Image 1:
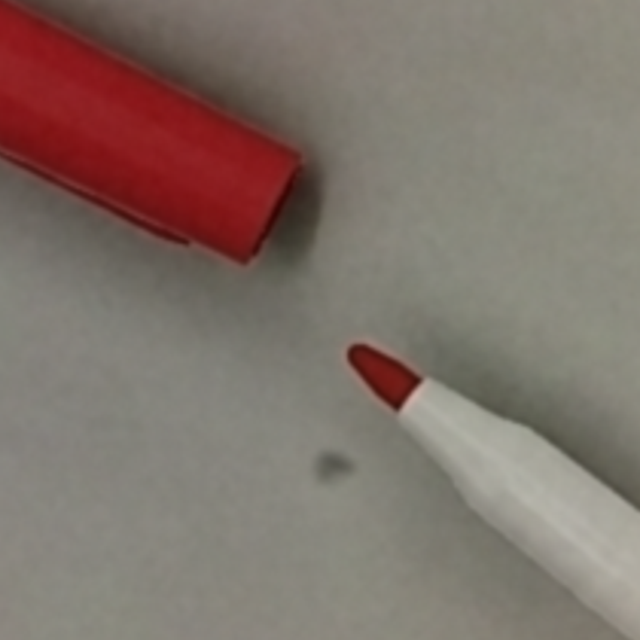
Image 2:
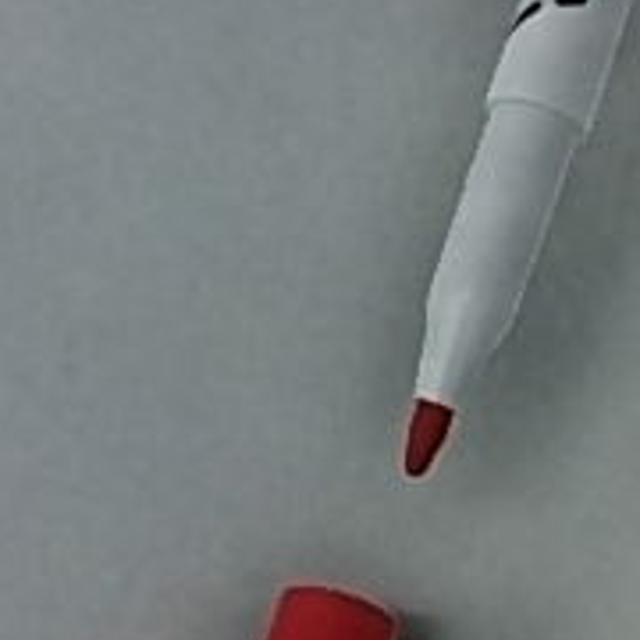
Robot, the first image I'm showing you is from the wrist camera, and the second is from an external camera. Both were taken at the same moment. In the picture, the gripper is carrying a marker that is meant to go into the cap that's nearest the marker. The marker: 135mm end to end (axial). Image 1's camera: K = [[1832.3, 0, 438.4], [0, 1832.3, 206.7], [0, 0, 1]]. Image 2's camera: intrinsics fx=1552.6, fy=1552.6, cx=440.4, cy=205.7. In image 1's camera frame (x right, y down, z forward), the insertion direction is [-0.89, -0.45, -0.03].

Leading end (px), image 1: (349, 347)
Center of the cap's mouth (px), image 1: (276, 211)
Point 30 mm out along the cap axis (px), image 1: (591, 368)
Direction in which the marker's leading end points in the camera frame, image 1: [-0.78, -0.61, 0.14]
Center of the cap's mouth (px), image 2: (339, 608)
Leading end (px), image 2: (411, 477)
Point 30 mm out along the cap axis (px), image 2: (426, 318)
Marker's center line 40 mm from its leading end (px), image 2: (550, 76)
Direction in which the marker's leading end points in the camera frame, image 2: [-0.32, 0.90, -0.29]
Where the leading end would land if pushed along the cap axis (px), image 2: (378, 592)
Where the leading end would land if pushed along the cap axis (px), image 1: (233, 289)

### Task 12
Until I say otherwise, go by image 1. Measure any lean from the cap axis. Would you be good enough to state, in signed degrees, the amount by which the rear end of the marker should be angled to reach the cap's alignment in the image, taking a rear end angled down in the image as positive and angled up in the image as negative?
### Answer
-11.6°

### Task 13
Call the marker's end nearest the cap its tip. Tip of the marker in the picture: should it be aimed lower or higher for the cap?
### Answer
lower

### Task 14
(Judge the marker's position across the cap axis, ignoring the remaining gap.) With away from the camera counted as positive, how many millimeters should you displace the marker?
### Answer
4 mm

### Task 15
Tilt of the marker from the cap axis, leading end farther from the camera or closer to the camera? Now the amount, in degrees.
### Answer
Farther, 8.8°

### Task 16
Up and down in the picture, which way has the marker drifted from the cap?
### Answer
Down

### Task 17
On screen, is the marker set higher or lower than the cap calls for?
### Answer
lower
